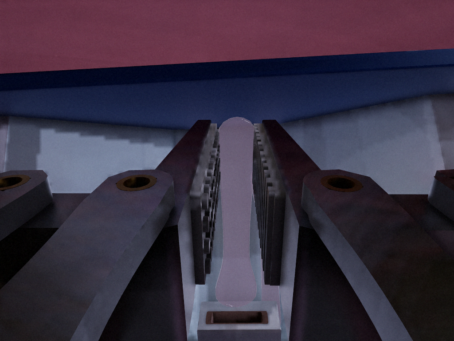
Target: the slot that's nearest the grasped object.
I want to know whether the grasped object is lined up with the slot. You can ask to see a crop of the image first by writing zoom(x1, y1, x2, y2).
zoom(140, 130, 350, 340)
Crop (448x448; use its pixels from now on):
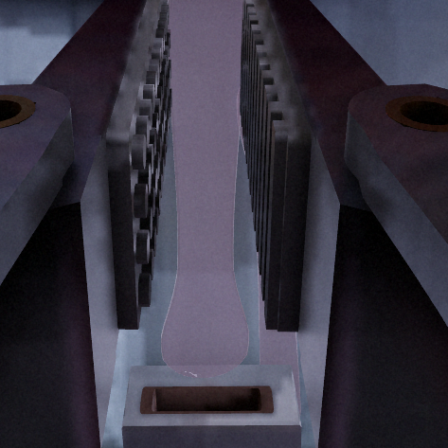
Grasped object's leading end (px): (204, 375)
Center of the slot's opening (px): (206, 399)
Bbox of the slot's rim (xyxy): [151, 388, 262, 411]
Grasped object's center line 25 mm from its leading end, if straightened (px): (202, 298)
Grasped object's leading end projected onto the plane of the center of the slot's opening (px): (205, 377)
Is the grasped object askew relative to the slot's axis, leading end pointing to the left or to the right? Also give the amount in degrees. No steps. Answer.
1.1° left
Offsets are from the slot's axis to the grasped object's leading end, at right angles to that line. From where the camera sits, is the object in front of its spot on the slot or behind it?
behind
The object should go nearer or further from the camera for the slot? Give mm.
Nearer, 7.5 mm.
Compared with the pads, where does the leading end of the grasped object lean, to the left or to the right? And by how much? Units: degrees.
0.1° left
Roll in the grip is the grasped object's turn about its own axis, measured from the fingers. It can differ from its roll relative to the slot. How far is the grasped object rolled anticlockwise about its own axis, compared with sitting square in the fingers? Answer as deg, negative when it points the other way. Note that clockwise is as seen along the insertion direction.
+4.4
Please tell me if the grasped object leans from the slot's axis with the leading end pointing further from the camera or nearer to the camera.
Further
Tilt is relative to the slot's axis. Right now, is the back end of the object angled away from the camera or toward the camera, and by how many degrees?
Toward the camera, 19.1 degrees
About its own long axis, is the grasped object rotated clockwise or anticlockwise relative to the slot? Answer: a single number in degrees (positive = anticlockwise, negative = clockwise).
+4.3
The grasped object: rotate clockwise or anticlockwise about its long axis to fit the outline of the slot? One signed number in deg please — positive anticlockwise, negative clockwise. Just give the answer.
-4.3
